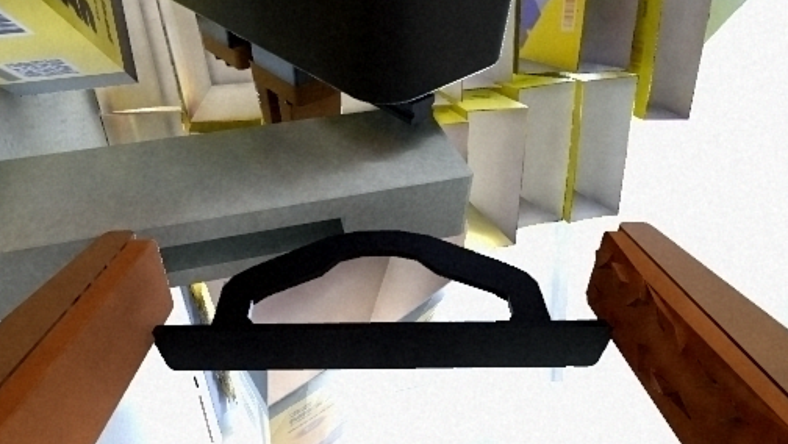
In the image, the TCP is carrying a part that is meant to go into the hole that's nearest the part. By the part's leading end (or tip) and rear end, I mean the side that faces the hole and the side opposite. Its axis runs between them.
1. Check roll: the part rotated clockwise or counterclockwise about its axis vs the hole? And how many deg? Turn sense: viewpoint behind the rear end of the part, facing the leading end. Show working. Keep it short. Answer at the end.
Across its leading end, its midline runs from (328, 234) to (428, 232)
Matched to the hole, that would run from (328, 234) to (428, 232)
So it's rolled about 0°
=> 0°
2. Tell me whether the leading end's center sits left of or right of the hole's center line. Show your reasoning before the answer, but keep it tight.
Leading end at (377, 233), hole at (218, 251)
Gap along the axis ≈ 16.4 mm
Pushed straight in, it lands at (357, 181)
Its miss has a component of 149.7 px right
Scale that way ≈ 4.84 px/mm
Offset = 149.7 / 4.84 = 30.9 mm
=> Right
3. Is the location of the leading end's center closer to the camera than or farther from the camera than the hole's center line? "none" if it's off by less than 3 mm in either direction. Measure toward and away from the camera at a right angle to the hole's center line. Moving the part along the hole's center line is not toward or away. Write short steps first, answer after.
Leading end at (377, 233), hole at (218, 251)
Gap along the axis ≈ 16.4 mm
Pushed straight in, it lands at (357, 181)
Its miss has a component of 46.6 px closer to the camera
Scale that way ≈ 3.71 px/mm
Offset = 46.6 / 3.71 = 12.6 mm
=> Closer
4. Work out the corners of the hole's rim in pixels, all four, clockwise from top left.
(70, 263), (345, 216), (347, 240), (86, 287)
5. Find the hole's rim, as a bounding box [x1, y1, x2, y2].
[70, 216, 347, 287]
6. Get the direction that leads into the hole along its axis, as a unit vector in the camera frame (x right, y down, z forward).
[-0.23, -0.67, 0.71]
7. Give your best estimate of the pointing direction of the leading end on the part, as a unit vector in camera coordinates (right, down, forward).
[0.00, -0.68, 0.73]
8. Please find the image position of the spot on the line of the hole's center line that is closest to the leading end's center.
(218, 310)
